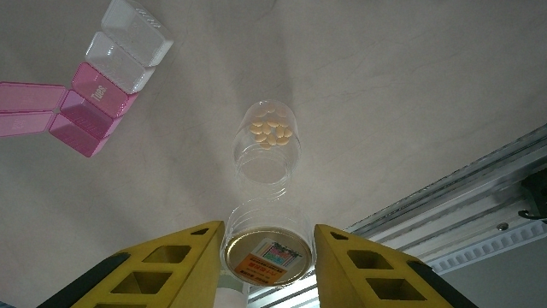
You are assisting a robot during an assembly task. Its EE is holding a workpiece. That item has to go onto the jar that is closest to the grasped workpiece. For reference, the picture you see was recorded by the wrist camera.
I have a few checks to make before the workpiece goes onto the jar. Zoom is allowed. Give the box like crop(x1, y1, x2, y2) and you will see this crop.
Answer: crop(210, 140, 370, 300)
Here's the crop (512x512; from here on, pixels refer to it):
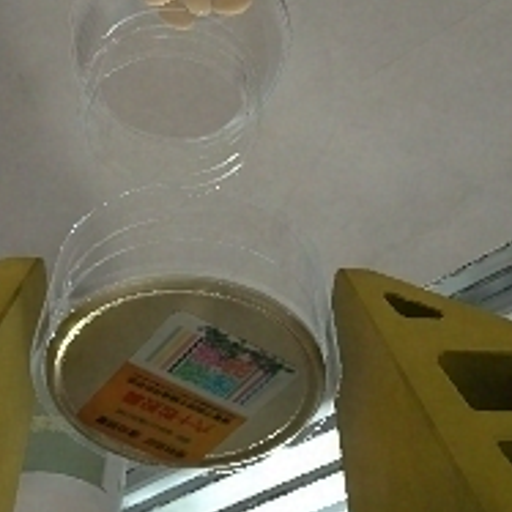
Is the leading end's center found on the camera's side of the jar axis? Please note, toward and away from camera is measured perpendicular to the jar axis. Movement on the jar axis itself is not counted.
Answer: No
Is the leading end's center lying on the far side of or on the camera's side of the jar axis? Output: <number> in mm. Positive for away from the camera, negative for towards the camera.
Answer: 5.2
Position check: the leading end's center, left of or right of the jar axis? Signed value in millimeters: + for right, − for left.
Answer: 6.2
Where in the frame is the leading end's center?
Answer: (190, 290)
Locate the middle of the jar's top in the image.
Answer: (167, 128)
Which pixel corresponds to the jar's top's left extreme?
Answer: (74, 119)
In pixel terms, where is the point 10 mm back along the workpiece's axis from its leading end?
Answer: (186, 349)
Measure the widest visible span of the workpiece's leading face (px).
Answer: 272
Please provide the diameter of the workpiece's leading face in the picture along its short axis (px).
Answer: 198
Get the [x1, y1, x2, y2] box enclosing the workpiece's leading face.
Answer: [55, 181, 326, 380]
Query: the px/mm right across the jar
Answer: 5.5
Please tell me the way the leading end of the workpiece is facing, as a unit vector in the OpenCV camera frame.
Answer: [0.03, -0.45, 0.89]
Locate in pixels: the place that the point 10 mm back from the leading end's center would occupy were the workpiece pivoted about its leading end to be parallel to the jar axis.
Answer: (186, 351)
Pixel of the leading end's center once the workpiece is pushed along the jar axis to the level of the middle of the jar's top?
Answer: (198, 154)
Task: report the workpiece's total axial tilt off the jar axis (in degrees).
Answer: 1.6
